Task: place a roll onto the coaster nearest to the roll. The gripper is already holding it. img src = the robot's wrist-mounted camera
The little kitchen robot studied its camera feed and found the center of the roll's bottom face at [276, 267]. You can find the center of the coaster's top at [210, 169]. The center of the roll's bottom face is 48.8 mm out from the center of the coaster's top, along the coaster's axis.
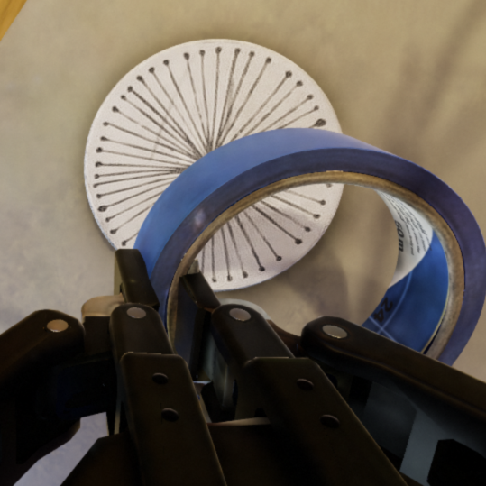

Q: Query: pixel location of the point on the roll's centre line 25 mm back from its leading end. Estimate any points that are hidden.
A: [312, 309]
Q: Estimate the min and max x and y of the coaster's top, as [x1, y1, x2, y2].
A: [83, 39, 346, 291]
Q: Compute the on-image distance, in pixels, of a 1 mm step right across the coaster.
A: 2.5
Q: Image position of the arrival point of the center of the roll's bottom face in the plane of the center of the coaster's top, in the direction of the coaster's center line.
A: [246, 234]
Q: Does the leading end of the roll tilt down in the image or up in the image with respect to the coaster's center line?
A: Up
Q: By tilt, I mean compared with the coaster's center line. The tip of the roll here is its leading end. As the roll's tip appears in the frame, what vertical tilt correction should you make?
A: Tip tilted down
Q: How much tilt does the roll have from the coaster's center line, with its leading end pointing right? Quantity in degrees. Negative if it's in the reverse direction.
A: -9
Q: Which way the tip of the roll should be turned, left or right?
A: It should be turned to the right.
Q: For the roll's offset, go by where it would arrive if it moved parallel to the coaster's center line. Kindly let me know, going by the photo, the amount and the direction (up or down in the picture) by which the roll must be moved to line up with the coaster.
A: Up, 26.5 mm
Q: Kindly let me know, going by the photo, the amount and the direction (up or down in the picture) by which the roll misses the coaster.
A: Down, 26.5 mm
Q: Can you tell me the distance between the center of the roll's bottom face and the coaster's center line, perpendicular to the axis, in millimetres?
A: 30.7 mm
